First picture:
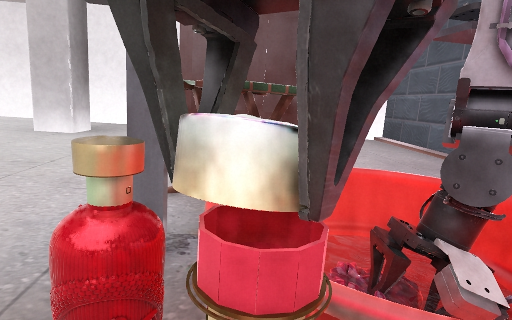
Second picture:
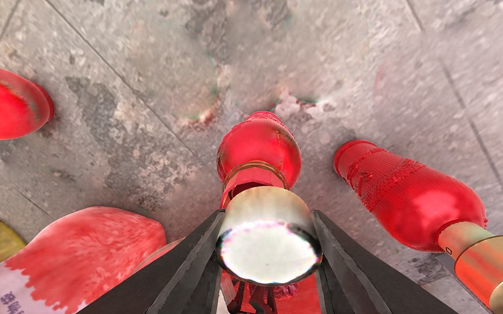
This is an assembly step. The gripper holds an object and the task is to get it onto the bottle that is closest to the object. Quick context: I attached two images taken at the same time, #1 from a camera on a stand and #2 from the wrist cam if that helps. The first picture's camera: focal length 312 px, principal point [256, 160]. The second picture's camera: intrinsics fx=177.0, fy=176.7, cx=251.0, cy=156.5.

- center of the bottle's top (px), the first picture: [263, 220]
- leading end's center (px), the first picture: [244, 195]
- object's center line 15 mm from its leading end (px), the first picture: [251, 149]
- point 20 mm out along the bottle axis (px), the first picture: [267, 157]
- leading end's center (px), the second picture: [266, 218]
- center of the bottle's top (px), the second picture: [253, 210]
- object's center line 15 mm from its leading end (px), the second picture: [266, 243]
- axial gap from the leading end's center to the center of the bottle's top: 6.4 mm
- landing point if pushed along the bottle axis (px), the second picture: [267, 211]
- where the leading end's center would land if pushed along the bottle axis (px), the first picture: [243, 214]
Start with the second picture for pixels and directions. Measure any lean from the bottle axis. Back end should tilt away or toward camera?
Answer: toward
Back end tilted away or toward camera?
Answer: away
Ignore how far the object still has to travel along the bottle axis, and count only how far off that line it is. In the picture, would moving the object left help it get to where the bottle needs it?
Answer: Yes
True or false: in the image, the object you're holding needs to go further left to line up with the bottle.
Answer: True
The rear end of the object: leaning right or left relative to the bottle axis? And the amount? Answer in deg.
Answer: 1° right
